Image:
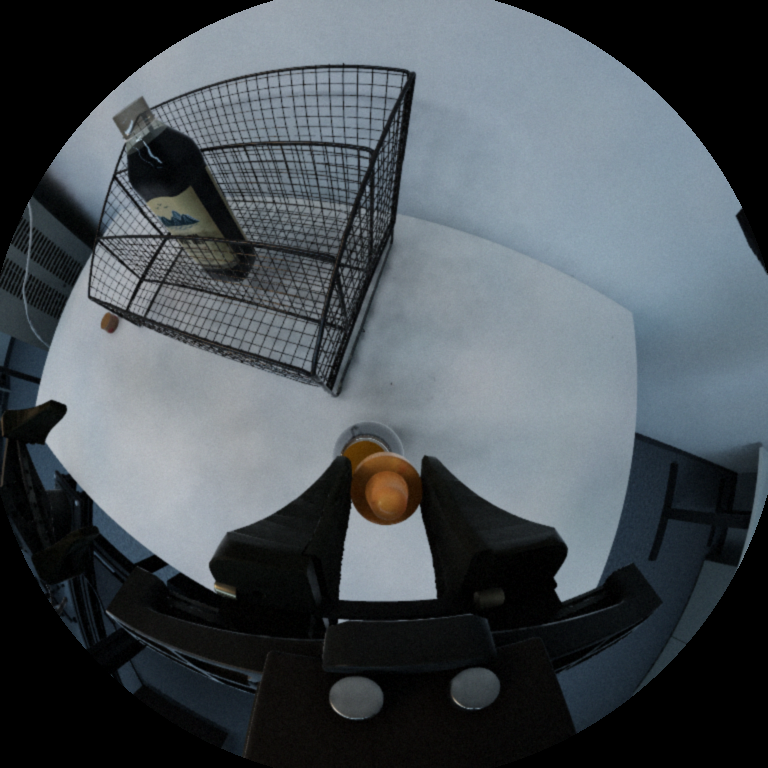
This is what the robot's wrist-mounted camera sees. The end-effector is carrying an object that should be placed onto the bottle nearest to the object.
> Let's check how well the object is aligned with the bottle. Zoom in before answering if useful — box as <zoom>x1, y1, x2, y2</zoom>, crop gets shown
<zoom>290, 370, 450, 530</zoom>
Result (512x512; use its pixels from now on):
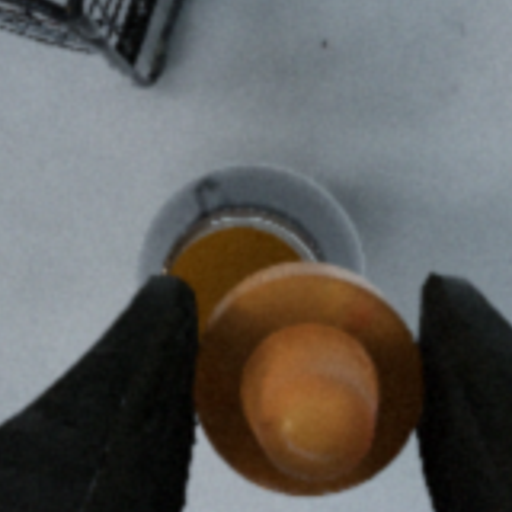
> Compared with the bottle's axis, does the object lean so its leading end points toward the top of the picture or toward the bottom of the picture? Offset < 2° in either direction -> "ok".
ok
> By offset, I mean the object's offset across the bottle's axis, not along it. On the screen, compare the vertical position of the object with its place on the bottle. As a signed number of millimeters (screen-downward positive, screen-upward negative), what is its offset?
+8.1 mm
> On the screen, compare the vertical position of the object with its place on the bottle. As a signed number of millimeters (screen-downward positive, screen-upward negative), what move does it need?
-8.1 mm
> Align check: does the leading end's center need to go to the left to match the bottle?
yes
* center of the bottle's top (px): [240, 302]
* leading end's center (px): [304, 365]
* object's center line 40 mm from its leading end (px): [316, 424]
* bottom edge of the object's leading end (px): [304, 466]
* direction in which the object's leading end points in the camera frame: [-0.02, 0.21, 0.98]
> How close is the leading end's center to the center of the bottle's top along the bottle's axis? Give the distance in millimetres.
Can't tell exactly when looking along the axis: probably 10 to 26 mm. A side view would help.
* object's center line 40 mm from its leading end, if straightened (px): [320, 427]
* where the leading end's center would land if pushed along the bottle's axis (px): [301, 350]
